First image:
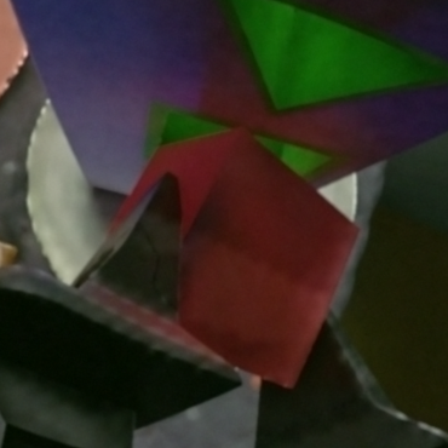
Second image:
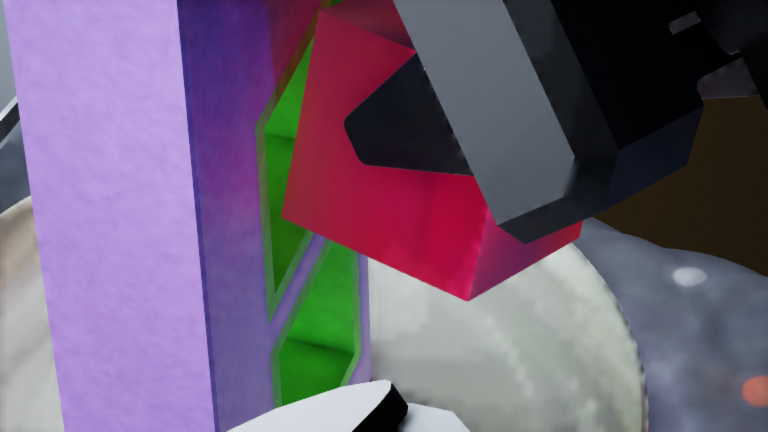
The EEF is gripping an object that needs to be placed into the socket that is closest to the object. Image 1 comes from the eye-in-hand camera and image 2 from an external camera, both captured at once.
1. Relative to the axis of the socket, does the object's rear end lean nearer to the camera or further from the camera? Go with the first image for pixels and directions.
nearer

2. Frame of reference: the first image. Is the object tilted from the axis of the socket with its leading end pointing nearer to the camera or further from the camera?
further

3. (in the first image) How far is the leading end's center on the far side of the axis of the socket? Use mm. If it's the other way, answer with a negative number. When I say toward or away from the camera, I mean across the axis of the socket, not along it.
-12.6

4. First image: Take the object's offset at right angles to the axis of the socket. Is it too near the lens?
Yes

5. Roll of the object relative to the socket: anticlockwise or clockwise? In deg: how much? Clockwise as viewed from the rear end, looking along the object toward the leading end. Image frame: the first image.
clockwise, 21.9°

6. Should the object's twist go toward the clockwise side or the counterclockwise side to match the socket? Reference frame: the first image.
counterclockwise

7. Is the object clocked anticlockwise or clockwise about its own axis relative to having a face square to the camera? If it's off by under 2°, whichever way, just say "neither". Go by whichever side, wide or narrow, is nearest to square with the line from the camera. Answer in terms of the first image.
clockwise

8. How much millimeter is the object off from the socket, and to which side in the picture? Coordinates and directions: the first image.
8.3 mm to the right

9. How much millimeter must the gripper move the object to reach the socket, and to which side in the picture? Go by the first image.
8.3 mm to the left

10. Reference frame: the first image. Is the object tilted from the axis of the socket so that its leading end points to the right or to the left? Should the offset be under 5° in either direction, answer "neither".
right
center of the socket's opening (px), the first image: (232, 158)
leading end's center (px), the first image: (253, 184)
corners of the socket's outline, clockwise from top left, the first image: (167, 111), (332, 157), (276, 189), (155, 159)
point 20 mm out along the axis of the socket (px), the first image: (220, 215)
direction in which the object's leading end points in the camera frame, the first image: [0.42, -0.85, 0.30]
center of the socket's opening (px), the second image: (307, 140)
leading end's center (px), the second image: (359, 88)
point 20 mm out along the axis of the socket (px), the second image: (390, 158)
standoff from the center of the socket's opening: 11.0 mm
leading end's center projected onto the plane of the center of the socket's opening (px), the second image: (313, 78)
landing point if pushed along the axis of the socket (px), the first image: (259, 151)

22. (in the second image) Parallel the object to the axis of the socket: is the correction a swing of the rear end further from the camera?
yes

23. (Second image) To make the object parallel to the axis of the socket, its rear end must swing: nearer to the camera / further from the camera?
further
